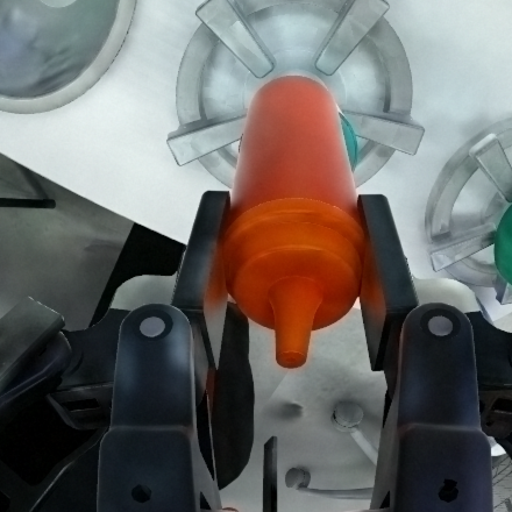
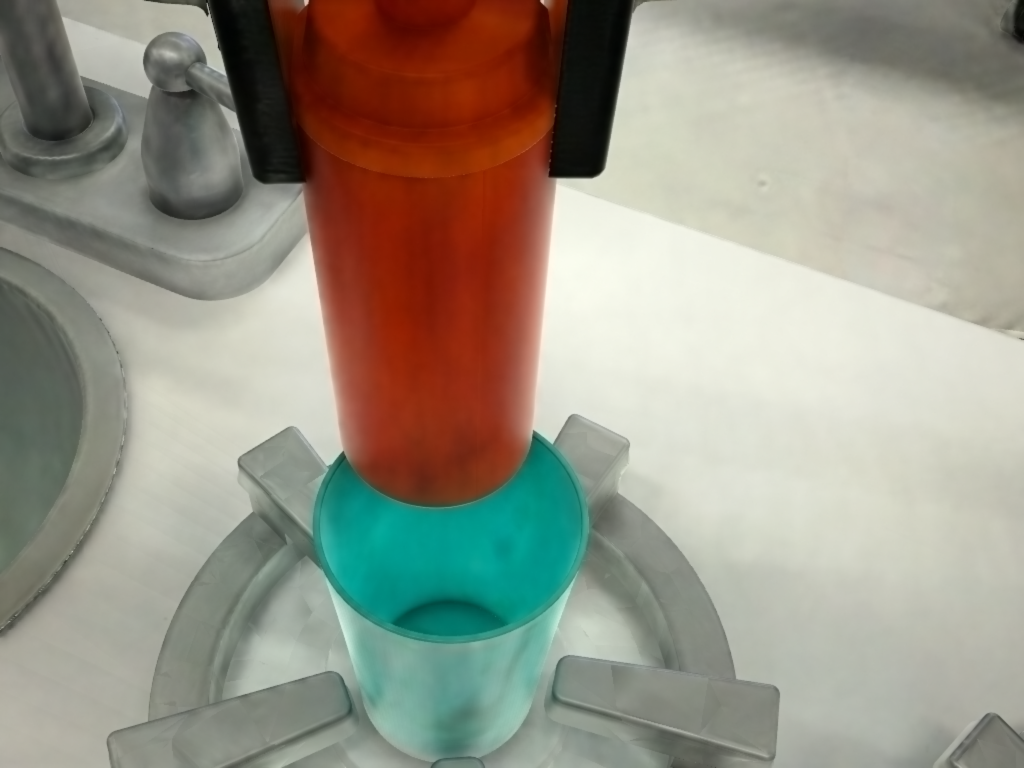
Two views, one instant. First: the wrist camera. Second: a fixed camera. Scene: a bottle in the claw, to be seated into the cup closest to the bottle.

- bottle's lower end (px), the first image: (292, 118)
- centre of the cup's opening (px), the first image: (298, 155)
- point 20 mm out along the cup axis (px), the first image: (300, 178)
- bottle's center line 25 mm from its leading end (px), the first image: (295, 144)
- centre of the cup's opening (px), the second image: (451, 514)
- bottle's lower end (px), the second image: (436, 430)
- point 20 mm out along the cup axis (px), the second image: (453, 448)
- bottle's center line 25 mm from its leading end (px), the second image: (438, 342)
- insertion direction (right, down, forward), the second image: [-0.05, 0.63, 0.78]
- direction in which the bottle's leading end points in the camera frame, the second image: [-0.06, 0.62, 0.78]
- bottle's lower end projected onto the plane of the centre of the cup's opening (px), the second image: (436, 437)
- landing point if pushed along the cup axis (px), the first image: (292, 116)
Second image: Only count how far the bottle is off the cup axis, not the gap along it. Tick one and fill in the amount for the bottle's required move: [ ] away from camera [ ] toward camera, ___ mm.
Toward camera, 16.7 mm
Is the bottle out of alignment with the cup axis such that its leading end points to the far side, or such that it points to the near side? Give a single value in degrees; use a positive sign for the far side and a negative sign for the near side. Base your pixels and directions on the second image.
0
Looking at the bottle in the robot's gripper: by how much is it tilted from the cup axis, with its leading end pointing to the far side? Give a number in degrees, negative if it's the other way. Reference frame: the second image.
0
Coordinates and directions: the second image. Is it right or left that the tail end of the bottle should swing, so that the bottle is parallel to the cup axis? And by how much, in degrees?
left, 1 degree
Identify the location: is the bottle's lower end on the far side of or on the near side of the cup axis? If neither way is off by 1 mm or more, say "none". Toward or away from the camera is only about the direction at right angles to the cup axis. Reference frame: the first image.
near side
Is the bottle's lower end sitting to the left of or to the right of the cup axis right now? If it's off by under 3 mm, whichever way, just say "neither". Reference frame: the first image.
neither
